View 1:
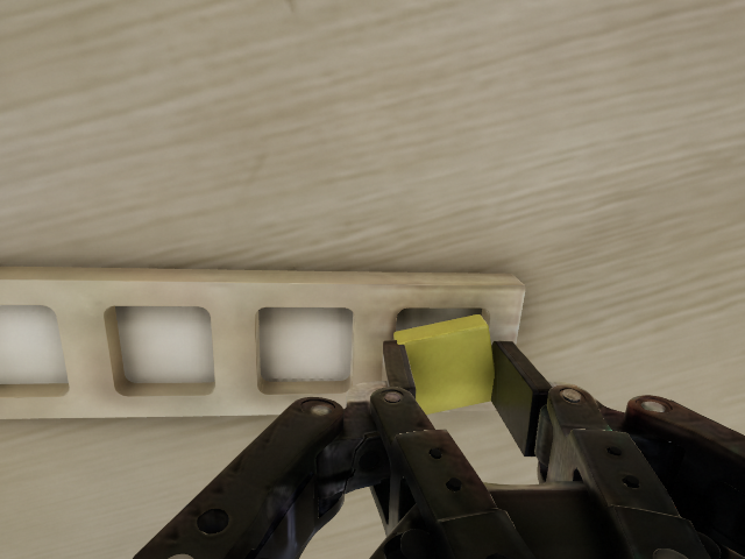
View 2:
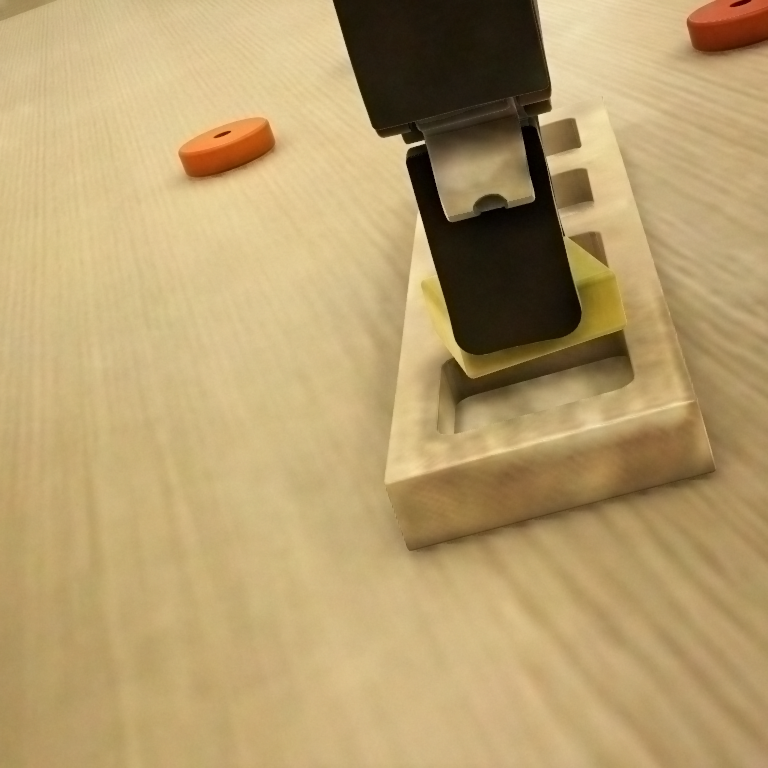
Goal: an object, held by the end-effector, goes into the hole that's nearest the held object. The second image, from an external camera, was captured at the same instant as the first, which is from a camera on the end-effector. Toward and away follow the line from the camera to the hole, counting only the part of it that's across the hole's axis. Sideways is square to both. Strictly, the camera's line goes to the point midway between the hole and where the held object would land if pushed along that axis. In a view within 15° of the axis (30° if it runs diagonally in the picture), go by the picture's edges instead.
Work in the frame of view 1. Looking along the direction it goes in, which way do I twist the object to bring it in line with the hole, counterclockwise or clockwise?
Twist it 14° clockwise.
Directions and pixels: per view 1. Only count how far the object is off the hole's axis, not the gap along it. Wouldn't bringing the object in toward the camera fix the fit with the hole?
No
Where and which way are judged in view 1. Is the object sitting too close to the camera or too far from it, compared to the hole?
Too close
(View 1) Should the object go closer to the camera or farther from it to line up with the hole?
Farther
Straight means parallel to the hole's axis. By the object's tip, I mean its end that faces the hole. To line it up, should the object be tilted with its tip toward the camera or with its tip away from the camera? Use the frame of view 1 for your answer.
Tilt it 3° with its tip toward the camera.
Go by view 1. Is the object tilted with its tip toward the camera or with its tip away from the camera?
It's tilted 3° with its tip away from the camera.
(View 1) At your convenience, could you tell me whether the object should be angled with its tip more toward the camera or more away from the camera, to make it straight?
Toward
